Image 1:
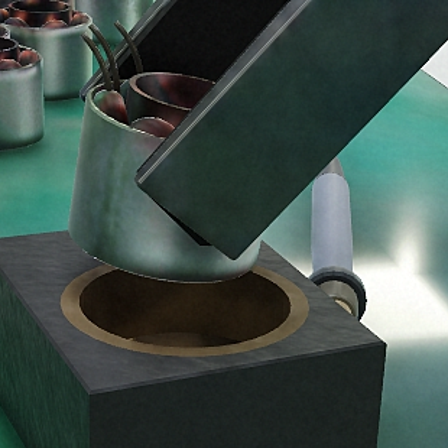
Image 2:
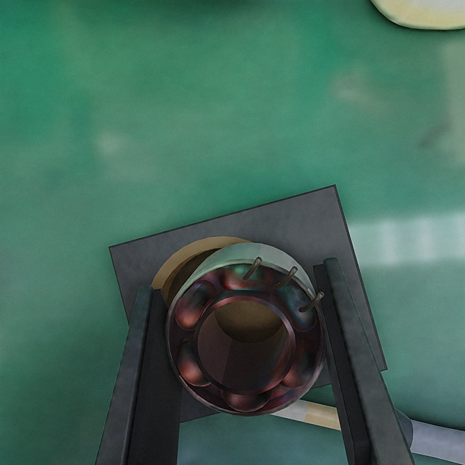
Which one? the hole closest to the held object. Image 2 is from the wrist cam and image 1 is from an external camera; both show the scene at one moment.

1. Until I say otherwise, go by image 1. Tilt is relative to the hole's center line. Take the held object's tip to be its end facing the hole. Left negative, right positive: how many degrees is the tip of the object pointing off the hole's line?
-8°
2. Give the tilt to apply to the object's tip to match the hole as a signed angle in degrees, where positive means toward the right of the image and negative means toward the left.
+8°
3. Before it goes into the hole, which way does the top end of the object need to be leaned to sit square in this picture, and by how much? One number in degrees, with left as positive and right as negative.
8°
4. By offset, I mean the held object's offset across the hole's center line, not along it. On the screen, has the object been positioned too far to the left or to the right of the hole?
It has been positioned too far to the left.
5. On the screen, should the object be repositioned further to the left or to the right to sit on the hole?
It should be repositioned further to the right.
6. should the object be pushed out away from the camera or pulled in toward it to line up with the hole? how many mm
pulled in toward the camera, 9.5 mm
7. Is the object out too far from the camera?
Yes
